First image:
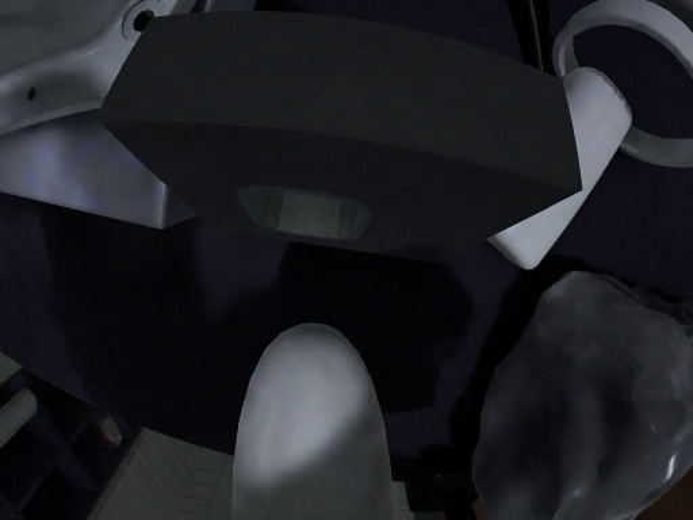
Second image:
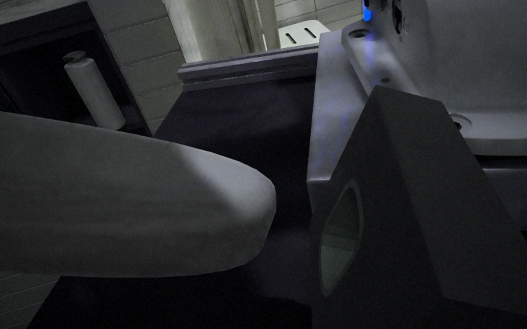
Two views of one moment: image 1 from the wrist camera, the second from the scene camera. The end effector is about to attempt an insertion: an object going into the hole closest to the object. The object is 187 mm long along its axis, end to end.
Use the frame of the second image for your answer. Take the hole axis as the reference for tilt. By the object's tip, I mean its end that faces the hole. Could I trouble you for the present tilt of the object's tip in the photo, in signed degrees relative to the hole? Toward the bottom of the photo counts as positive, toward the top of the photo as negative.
-6°

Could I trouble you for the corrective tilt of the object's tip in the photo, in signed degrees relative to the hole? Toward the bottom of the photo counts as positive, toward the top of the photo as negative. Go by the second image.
+6°

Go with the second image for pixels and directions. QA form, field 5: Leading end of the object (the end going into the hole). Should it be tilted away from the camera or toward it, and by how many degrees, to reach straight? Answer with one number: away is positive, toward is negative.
-4°

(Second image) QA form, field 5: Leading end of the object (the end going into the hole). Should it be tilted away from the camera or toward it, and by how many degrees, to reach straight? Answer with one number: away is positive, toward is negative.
-4°

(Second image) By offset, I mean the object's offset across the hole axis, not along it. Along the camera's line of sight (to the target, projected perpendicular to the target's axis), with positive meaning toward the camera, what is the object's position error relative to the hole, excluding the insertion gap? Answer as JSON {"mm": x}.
{"mm": 11}

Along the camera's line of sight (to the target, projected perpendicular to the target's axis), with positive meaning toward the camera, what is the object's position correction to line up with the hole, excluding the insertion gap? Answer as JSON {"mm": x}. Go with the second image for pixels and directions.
{"mm": -11}
